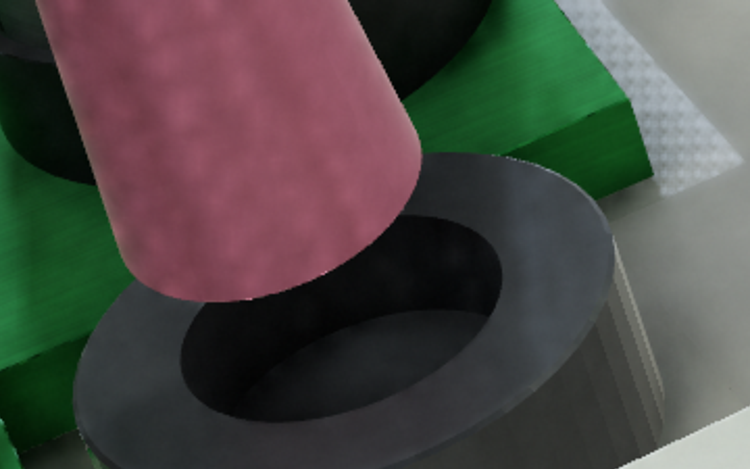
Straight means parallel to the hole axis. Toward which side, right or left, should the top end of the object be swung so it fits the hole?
right
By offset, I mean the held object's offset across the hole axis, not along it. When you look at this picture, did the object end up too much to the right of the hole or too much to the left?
left
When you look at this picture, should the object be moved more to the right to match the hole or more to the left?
right
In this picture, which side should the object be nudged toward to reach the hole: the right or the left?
It should be nudged toward the right.
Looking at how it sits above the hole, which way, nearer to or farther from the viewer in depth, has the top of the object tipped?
Toward the viewer
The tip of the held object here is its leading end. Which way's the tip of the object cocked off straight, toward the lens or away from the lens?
Away
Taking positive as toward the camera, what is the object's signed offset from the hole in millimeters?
-2.5 mm
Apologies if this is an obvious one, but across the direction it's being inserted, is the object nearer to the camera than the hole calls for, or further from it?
further
